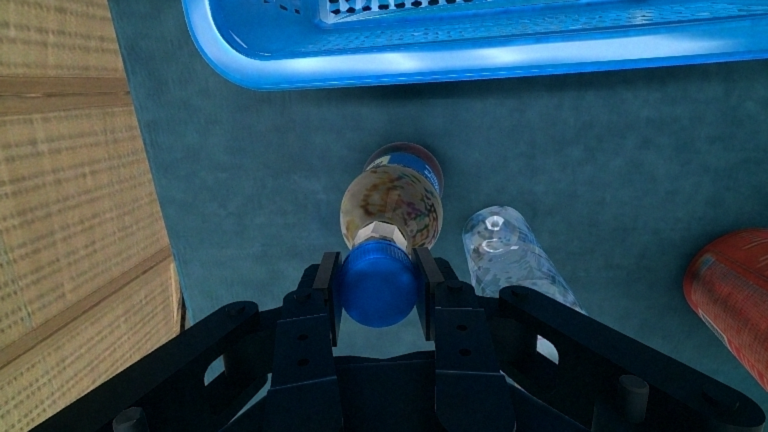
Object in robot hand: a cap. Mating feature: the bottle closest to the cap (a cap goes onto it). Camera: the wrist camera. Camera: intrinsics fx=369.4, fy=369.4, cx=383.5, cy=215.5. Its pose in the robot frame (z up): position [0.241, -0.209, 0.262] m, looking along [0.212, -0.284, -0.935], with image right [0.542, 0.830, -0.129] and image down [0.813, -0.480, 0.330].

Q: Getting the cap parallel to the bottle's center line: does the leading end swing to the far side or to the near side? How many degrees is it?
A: 8° to the near side
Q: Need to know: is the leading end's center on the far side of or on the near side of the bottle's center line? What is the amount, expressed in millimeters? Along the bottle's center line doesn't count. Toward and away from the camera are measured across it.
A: 1 mm to the far side
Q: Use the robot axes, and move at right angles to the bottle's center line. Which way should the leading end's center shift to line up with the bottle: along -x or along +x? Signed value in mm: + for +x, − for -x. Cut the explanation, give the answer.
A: -3
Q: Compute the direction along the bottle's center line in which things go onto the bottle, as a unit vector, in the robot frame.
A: [0.00, 0.00, -1.00]
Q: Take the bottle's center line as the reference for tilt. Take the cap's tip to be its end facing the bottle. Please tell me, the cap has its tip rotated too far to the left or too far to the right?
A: Too far to the left.
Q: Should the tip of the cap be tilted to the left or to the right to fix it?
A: The tip should be tilted to the right.
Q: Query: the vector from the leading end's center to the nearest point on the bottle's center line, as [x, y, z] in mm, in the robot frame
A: [-2.7, -0.8, 0.0]
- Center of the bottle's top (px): (376, 258)
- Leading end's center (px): (377, 274)
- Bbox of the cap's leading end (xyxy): [340, 239, 413, 308]
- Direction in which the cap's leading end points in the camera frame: [-0.06, -0.24, 0.97]
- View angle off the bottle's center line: 27°
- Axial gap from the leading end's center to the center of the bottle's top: 11 mm
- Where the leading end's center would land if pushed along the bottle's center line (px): (381, 262)
